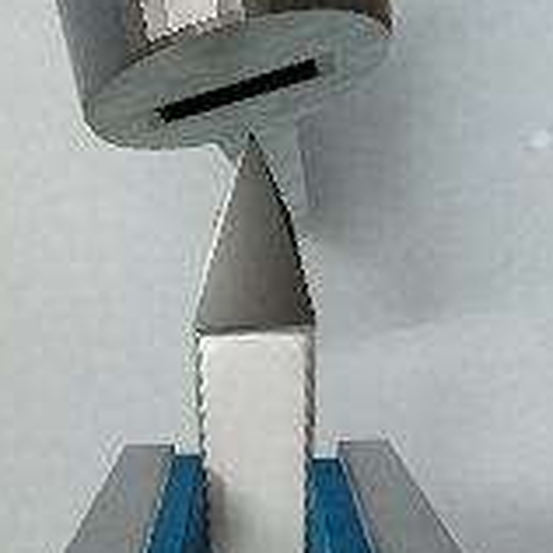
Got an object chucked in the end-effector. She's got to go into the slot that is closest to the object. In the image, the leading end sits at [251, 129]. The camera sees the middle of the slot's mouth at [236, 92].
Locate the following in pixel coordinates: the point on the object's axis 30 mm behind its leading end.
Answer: [256, 452]
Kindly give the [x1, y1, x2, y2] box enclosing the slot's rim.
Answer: [154, 57, 317, 123]
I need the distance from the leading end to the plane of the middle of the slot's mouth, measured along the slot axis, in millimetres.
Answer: 3 mm
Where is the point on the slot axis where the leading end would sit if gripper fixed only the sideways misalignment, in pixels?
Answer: [243, 132]
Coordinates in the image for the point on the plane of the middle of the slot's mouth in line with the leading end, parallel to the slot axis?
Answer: [244, 90]
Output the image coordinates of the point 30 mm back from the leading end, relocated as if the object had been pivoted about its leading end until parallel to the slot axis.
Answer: [308, 449]
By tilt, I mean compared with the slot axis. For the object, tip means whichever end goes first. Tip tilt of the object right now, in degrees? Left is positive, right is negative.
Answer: -10.7°
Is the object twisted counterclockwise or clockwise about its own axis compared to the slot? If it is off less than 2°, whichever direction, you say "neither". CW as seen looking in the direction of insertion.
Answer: clockwise
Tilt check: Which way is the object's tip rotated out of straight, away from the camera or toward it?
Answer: The tip is rotated 3.2° toward the camera.
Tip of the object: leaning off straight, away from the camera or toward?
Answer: Toward
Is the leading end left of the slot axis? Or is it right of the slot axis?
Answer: right
